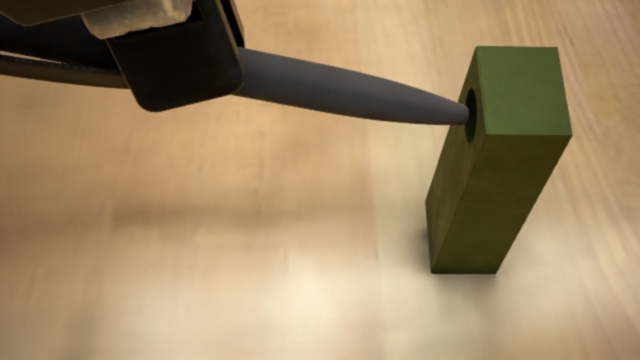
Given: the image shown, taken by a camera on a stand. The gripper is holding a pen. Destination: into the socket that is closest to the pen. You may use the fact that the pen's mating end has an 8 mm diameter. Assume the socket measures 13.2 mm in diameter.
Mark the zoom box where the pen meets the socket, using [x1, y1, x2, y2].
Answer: [350, 0, 560, 210]
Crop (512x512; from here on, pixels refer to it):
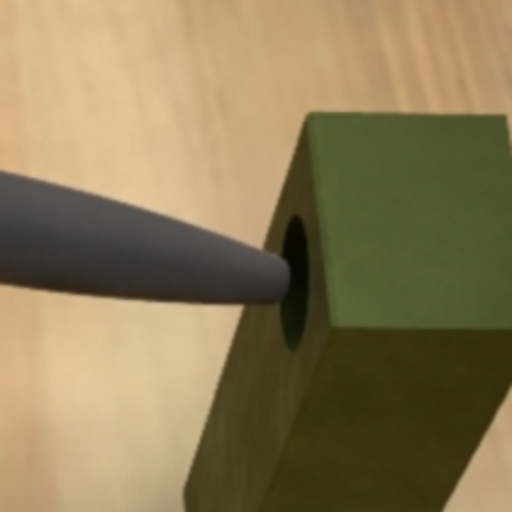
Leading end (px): (283, 282)
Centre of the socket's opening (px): (293, 282)
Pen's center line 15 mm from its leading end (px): (132, 254)
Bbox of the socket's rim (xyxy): [279, 213, 309, 352]
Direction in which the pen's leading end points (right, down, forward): [0.95, 0.15, 0.29]
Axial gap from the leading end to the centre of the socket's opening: 3 mm
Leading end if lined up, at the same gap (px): (265, 282)
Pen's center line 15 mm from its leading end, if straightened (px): (120, 280)
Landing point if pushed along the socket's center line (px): (312, 283)

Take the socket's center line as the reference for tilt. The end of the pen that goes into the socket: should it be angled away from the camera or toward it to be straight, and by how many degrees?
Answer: Toward the camera, 13°

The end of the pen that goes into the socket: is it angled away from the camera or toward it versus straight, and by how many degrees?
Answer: Away from the camera, 13°

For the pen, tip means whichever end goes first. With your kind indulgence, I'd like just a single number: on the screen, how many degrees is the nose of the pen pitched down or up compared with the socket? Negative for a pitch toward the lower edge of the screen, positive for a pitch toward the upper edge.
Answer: -9°

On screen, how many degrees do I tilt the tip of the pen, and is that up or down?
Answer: 9°, up

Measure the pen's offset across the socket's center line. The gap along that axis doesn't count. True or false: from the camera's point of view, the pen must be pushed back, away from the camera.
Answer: True

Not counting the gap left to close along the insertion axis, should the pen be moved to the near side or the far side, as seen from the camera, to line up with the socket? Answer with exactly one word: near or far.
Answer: far
